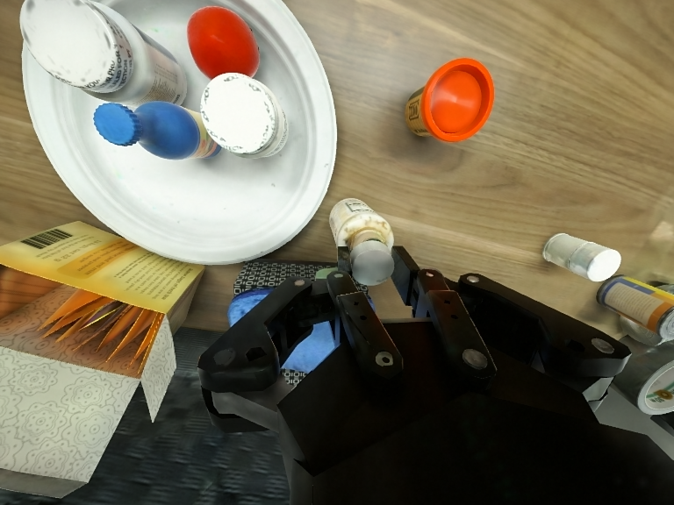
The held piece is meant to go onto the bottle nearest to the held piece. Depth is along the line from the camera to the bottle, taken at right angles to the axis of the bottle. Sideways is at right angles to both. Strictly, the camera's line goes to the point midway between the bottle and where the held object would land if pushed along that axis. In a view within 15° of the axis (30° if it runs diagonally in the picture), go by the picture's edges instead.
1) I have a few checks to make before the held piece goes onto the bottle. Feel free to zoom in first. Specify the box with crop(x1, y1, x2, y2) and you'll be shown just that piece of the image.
crop(330, 200, 430, 300)
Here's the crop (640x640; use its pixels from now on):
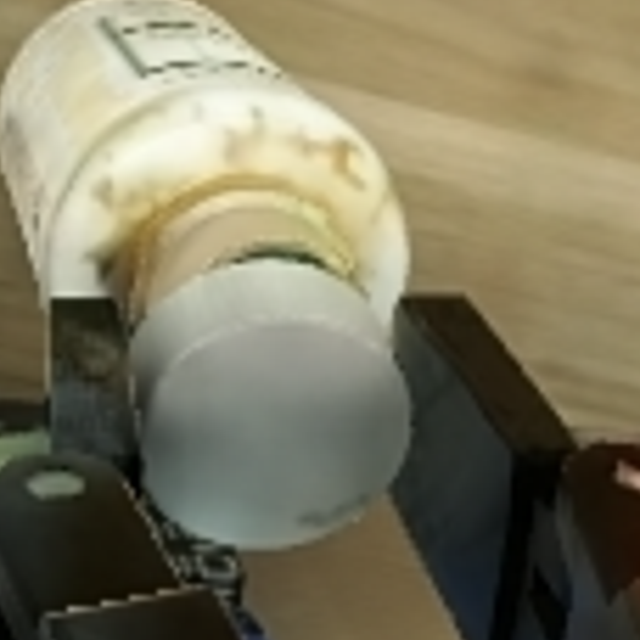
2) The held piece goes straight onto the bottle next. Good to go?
Not yet. Swing the held piece's tail end 6.9° right and 5.5° towards the camera, pivoting on its leading end. Move the held piece 3.7 mm right and 1.0 mm towards the camera. Then push it straight on.
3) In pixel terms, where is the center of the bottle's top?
(271, 337)
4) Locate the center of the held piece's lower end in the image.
(254, 379)
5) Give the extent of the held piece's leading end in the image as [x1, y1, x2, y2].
[120, 258, 388, 491]
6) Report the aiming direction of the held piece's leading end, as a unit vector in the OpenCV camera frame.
[-0.06, -0.50, 0.87]
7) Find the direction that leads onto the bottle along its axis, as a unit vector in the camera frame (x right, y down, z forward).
[-0.11, -0.36, 0.93]
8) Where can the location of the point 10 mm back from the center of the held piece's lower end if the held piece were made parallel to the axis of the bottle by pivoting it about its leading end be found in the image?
(278, 420)
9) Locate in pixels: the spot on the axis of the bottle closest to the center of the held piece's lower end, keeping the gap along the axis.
(281, 353)
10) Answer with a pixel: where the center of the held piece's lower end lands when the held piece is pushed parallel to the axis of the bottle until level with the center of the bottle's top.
(244, 363)
